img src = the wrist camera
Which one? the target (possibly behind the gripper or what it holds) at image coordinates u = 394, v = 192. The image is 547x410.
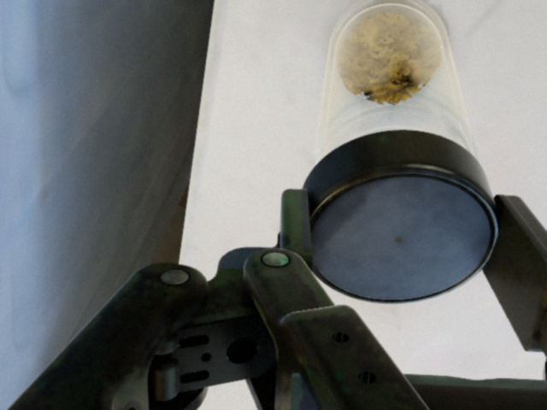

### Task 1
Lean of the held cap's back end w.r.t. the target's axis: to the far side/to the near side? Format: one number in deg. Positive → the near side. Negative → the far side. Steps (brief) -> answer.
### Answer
Leading end at (392, 204)
10 mm back along its center line: (396, 231)
If it were straight, that would be at (393, 227)
The difference has a component of 4.6 px to the far side
At about 3.13 px/mm, that's 4.6 / 3.13 = 1.5 mm
Its back end leans asin(1.5 / 10) = 9° that way, so its leading end points to the near side
Answer: -9
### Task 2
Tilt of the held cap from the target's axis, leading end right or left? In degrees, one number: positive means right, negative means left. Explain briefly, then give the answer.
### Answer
Leading end at (392, 204)
10 mm back along its center line: (396, 231)
If it were straight, that would be at (393, 227)
The difference has a component of 3.5 px right
At about 3.98 px/mm, that's 3.5 / 3.98 = 0.9 mm
Its back end leans asin(0.9 / 10) = 5° that way, so its leading end points left
Answer: -5
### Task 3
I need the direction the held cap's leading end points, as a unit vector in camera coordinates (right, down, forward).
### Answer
[0.03, -0.68, 0.73]
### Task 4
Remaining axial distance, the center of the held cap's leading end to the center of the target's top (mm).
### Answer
5.8 mm
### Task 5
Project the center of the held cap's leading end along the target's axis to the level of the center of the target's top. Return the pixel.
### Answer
(392, 192)
